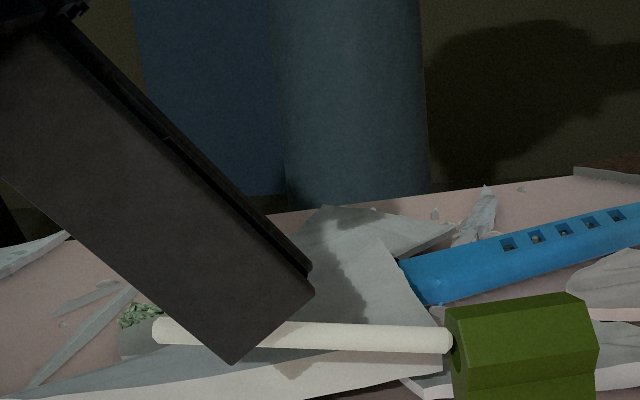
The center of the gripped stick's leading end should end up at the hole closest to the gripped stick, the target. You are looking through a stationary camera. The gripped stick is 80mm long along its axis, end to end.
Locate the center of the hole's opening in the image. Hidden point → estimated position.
[455, 353]

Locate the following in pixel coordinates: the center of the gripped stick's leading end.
[450, 340]

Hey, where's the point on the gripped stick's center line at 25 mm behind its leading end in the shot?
[359, 337]

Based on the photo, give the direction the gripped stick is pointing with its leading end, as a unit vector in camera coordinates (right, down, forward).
[1.00, 0.05, 0.07]

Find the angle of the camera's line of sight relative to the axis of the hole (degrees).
77

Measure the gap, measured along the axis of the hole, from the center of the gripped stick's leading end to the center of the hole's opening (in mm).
0.6

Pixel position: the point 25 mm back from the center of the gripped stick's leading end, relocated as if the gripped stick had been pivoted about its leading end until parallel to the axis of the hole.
[360, 354]

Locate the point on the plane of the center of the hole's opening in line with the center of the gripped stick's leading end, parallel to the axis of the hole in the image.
[453, 340]

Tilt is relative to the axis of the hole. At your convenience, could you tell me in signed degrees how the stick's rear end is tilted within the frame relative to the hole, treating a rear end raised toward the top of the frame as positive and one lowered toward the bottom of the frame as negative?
+10°

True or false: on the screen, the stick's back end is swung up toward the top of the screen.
True

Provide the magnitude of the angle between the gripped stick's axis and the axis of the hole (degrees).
10
